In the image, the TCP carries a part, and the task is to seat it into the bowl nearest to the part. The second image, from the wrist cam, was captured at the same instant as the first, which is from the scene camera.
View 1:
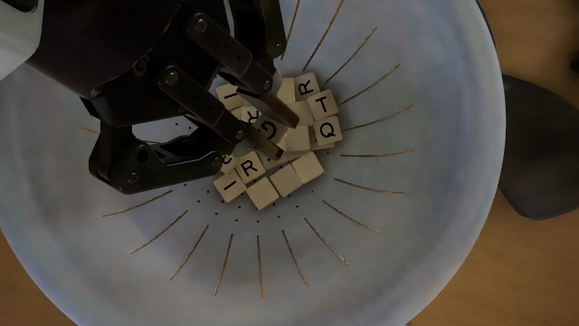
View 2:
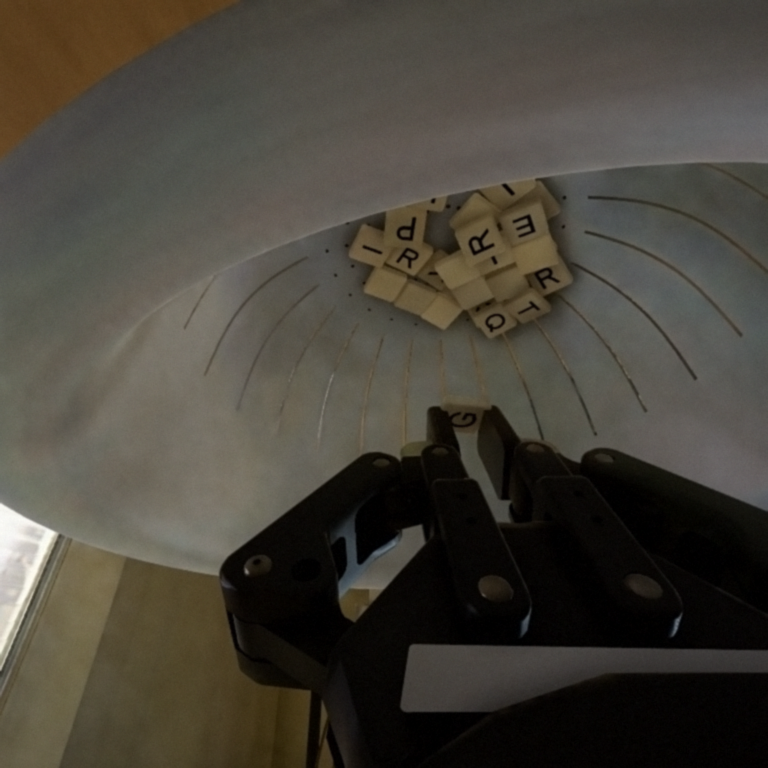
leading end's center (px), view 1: (267, 132)
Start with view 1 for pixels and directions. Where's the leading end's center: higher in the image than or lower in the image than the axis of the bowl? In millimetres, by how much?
lower, 5.2 mm
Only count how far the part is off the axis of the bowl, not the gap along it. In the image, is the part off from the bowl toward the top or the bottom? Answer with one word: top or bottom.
bottom
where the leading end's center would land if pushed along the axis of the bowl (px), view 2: (457, 384)
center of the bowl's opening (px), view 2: (459, 368)
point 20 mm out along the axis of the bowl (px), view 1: (249, 122)
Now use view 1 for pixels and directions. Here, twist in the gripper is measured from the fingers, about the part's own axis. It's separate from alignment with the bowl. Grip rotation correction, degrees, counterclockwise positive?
+12°
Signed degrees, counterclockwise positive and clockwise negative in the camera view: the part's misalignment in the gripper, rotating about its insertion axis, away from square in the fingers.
-12°
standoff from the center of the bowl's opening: 13.2 mm
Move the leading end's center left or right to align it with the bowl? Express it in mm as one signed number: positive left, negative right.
10.6
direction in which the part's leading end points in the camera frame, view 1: [0.04, 0.15, 0.99]
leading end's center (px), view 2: (460, 410)
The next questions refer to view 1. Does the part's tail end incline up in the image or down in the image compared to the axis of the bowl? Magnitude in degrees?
up, 3°
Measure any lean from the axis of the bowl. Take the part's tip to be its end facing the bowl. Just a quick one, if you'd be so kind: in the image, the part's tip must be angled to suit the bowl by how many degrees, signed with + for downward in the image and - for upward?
-3°
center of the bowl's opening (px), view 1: (250, 127)
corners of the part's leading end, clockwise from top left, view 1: (266, 110), (290, 130), (269, 154), (245, 134)
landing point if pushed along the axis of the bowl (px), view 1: (267, 135)
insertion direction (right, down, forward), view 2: [-0.01, -0.83, 0.56]
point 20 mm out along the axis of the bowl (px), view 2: (465, 410)
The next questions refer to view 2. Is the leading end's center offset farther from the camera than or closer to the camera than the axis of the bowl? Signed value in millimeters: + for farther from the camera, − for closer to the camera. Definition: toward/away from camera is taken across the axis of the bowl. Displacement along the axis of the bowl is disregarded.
11.6
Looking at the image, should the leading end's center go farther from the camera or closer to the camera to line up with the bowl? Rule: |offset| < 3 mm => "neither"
closer
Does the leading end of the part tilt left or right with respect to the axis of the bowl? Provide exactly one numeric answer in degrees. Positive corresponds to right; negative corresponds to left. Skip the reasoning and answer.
-2
